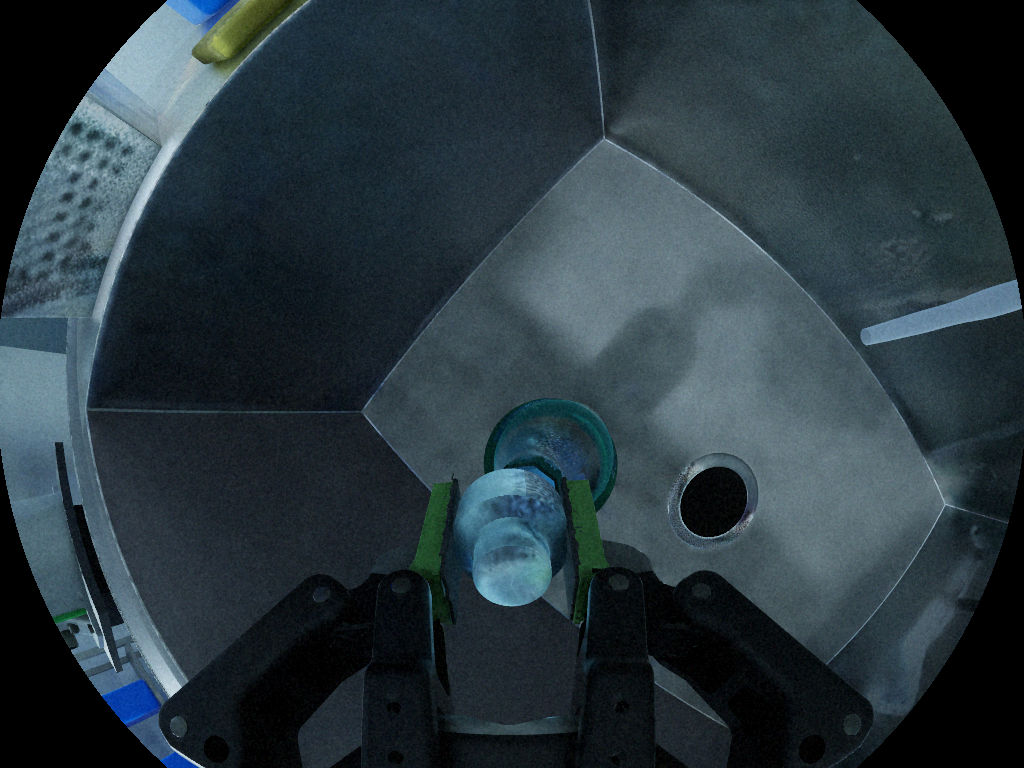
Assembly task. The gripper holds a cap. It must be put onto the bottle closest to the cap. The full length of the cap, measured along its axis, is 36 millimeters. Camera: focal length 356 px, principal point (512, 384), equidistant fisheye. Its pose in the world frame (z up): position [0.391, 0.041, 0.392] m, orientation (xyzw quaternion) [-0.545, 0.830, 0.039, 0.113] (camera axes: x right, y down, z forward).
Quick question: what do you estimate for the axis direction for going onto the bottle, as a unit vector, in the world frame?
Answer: [0.00, 0.00, -1.00]
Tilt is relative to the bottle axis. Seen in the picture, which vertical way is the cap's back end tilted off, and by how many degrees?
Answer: Down, 8°
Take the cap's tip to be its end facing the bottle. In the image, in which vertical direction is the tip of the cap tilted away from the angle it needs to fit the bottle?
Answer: Up
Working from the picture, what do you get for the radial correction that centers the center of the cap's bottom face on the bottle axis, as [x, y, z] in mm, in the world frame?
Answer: [0.5, 0.0, 0.0]
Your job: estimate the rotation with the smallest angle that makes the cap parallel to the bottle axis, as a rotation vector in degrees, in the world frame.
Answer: [-10, 13, 0]
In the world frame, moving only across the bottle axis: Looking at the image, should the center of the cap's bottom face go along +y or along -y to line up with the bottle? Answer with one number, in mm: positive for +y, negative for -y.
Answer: 0.0
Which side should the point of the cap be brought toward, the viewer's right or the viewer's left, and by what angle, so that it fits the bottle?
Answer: The viewer's right, 14°
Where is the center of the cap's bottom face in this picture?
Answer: (510, 516)
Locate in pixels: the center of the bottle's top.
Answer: (525, 496)
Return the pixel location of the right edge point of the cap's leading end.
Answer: (563, 513)
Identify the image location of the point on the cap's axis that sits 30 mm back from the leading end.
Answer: (512, 566)
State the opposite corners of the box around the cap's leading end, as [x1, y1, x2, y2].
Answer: [458, 467, 563, 560]
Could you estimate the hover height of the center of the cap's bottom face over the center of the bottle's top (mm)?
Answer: 24.5 mm
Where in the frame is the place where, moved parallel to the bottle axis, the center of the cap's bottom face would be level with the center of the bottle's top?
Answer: (525, 498)
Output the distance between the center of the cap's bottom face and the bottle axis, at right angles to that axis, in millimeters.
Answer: 0.5 mm
